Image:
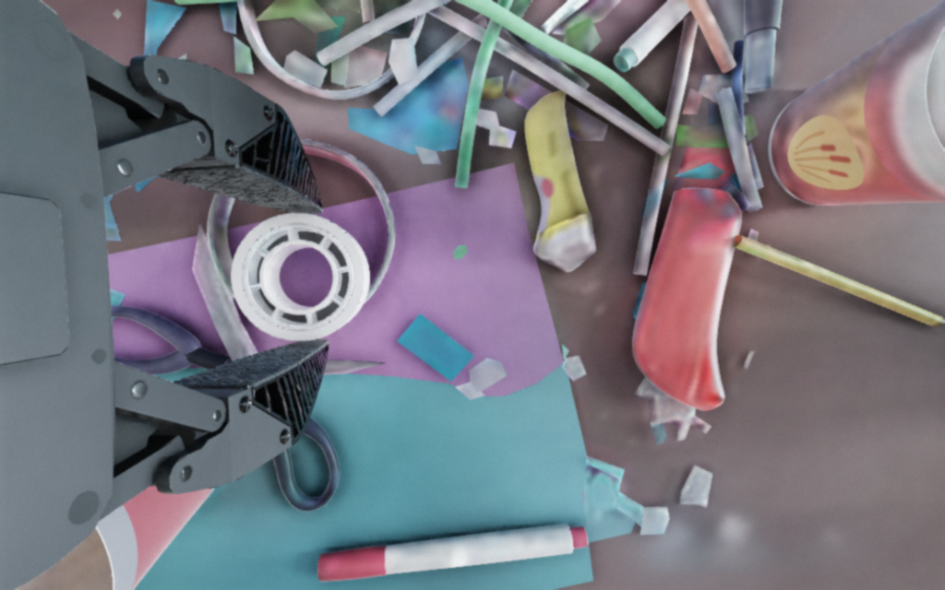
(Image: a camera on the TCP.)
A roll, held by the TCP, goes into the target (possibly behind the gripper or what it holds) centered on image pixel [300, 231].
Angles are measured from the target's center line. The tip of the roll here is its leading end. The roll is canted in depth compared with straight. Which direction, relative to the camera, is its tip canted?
Away from the camera
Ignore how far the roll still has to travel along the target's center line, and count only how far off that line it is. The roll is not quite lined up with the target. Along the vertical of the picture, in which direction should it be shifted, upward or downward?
Upward
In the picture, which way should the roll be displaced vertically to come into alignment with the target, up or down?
Up
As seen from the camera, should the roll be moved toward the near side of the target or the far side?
far
